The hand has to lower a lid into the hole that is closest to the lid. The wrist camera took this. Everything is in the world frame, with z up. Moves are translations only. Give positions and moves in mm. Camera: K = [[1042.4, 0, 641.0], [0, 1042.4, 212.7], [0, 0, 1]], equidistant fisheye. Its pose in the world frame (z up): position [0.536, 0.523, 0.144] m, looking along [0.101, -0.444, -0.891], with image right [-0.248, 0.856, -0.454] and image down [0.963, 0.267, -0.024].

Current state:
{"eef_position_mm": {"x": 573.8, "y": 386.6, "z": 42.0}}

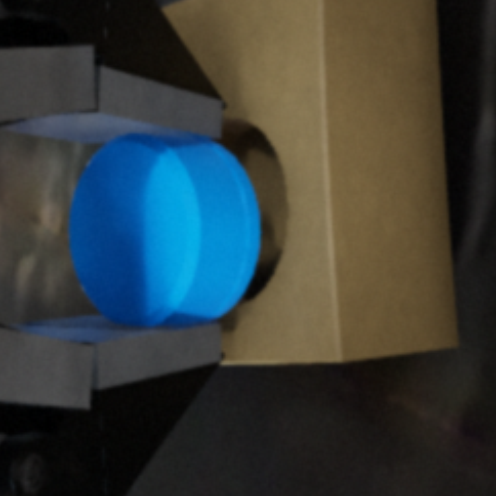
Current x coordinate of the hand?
573.8 mm

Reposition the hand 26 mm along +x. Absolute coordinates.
{"x": 599.8, "y": 386.6, "z": 42.0}
